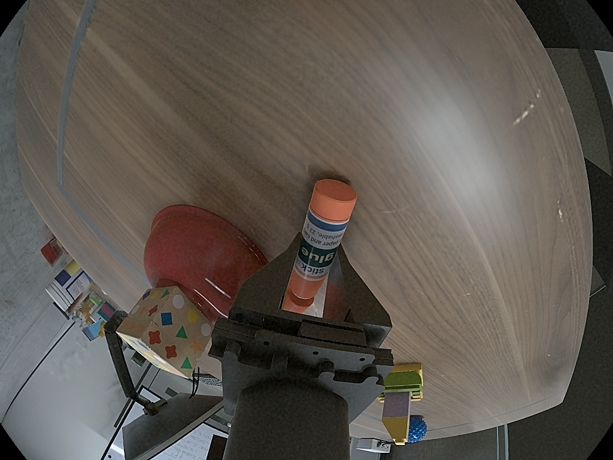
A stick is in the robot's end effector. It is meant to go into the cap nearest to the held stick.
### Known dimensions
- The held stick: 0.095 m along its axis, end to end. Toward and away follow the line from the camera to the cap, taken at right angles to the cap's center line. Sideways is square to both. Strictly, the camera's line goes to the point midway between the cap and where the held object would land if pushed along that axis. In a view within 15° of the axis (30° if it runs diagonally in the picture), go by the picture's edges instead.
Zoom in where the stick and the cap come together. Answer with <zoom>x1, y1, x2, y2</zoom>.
<zoom>250, 160, 390, 300</zoom>
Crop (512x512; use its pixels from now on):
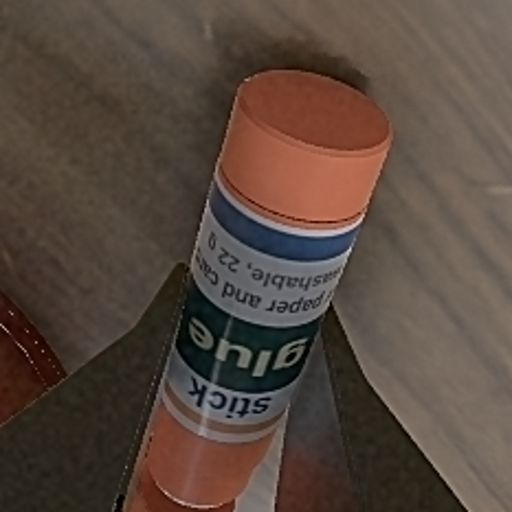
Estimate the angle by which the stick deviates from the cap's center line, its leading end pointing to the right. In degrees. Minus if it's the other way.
15
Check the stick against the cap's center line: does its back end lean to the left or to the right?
left
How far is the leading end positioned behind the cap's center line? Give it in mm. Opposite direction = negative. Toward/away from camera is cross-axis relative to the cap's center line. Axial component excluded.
-2.1
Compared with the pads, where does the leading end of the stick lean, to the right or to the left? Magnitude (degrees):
0°
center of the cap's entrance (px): (186, 489)
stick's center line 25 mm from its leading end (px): (220, 400)
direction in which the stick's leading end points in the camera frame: [-0.21, 0.76, 0.62]
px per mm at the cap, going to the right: 4.3
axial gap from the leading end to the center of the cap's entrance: 9.2 mm
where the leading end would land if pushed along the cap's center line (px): (178, 491)
